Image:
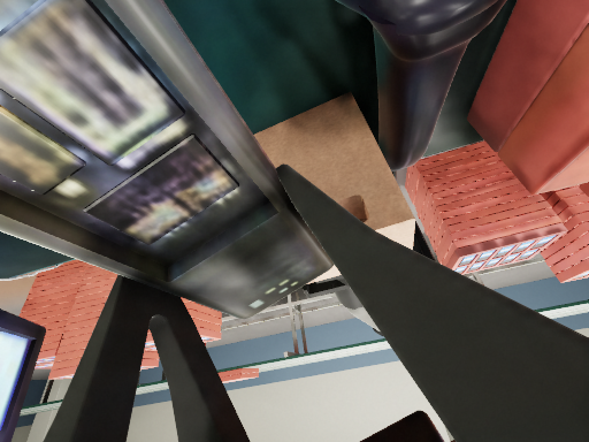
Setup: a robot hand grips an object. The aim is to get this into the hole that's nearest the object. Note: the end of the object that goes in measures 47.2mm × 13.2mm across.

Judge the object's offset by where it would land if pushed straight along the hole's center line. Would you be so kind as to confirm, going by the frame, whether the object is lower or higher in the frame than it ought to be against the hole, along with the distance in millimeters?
Lower, 29 mm
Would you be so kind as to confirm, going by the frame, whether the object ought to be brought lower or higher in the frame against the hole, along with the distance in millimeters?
Higher, 29 mm
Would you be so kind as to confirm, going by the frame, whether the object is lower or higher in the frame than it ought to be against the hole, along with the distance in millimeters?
Lower, 29 mm
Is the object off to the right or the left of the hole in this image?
The left
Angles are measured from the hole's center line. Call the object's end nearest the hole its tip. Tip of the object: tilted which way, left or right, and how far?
2.4° to the right
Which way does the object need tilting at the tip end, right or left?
Left
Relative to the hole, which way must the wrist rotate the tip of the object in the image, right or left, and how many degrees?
Left, 2.4 degrees
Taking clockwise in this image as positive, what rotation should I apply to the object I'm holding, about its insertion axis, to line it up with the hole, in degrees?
+15.7°
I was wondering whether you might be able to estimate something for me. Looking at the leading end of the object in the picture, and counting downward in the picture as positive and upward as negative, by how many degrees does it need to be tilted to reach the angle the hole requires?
-3.7°
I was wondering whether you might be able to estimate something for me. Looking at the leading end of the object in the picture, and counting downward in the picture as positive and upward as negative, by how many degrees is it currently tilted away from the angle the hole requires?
+3.7°
